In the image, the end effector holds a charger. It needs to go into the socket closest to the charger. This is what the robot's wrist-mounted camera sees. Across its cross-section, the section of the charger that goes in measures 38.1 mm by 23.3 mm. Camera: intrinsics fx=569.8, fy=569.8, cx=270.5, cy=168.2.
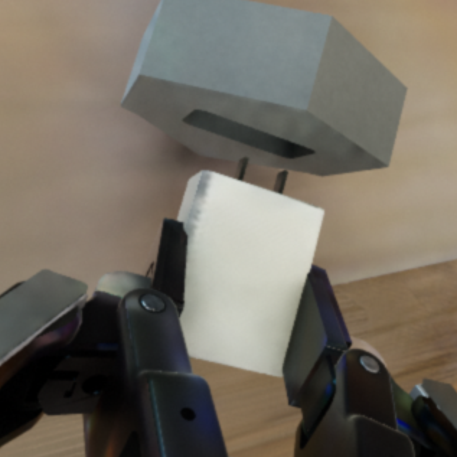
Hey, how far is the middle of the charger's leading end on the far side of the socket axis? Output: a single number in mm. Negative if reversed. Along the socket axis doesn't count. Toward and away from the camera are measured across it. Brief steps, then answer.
Leading end at (263, 165), socket at (247, 136)
Gap along the axis ≈ 7.8 mm
Pushed straight in, it lands at (270, 140)
Its miss has a component of 2.0 px towards the camera
Scale that way ≈ 0.73 px/mm
Offset = 2.0 / 0.73 = 2.7 mm
So: -2.7
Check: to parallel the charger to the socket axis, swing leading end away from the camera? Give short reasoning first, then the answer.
If it were straight, the charger would be seen about 80° from end-on
It's seen about 77° from end-on
Its back end leans 80 - 77 = 3° towards the camera, so its leading end points away from the camera
So: no
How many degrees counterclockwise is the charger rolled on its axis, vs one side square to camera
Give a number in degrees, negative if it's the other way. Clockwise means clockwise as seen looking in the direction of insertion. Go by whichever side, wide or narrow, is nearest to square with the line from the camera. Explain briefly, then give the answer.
Across its leading end, its midline runs from (241, 157) to (285, 172)
Square to the camera, that would run from (240, 159) to (286, 171)
So it's rolled about 16° clockwise
So: -16
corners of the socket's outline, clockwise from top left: (179, 121), (197, 107), (320, 152), (288, 159)
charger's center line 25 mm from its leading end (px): (241, 246)
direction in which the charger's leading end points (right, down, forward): [0.25, -0.94, 0.23]
